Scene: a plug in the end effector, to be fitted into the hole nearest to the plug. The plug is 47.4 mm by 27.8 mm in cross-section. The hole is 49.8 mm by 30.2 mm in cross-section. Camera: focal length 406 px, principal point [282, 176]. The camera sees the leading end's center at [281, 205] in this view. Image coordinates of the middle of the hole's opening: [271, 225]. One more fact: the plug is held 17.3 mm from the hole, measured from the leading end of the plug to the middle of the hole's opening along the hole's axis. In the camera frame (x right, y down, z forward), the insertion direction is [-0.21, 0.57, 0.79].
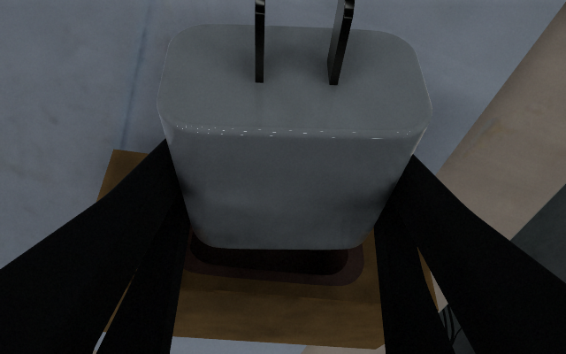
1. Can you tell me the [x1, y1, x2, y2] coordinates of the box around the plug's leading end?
[195, 165, 367, 252]

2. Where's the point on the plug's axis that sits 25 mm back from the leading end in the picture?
[287, 151]

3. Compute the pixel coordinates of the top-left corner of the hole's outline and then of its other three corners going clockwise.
[197, 176], [342, 195], [350, 278], [183, 262]

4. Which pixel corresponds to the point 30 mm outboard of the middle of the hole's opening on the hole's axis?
[292, 170]

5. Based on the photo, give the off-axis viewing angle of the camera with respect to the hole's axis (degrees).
31

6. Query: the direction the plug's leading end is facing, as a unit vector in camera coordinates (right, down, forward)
[-0.06, 0.55, 0.83]

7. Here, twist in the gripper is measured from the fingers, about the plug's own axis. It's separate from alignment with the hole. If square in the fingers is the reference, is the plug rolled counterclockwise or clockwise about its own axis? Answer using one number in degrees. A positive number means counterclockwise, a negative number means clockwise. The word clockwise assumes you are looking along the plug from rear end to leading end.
2

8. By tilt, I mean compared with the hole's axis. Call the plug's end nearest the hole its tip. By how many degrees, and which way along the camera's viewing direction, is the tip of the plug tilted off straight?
5° away from the camera

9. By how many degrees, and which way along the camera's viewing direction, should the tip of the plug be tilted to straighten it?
5° toward the camera

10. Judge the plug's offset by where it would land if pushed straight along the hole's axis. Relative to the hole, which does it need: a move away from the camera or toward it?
away

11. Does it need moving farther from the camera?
Yes.

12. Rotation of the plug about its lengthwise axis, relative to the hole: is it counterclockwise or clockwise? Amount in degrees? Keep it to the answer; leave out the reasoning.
2° counterclockwise

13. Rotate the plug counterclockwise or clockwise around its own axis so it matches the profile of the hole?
Clockwise
